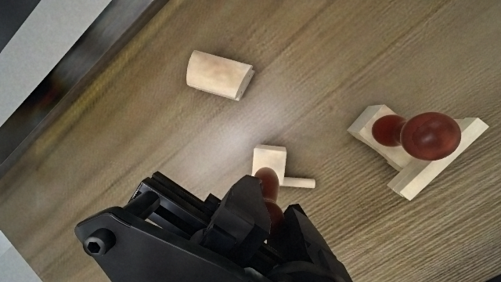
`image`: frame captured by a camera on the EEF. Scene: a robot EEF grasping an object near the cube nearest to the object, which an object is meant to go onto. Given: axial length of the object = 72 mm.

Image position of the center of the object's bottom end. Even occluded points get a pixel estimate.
(265, 177)

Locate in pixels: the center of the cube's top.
(268, 167)

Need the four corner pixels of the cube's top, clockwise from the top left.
(253, 148), (286, 152), (283, 185), (250, 181)

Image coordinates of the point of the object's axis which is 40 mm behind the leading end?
(265, 199)

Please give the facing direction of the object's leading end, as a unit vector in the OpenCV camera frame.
[0.07, -0.15, 0.99]

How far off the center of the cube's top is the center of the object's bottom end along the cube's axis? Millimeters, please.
Can't tell exactly from nearly end-on: about 8 to 27 mm. A side view would help.

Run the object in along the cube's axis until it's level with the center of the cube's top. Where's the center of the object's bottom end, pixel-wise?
(267, 170)

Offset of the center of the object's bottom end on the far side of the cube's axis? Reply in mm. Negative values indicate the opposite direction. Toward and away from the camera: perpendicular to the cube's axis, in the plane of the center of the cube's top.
3.2

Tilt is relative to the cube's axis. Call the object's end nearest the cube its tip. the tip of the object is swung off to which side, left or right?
left

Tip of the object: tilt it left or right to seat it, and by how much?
Right by 3.5°

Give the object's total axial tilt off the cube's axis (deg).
3.6°
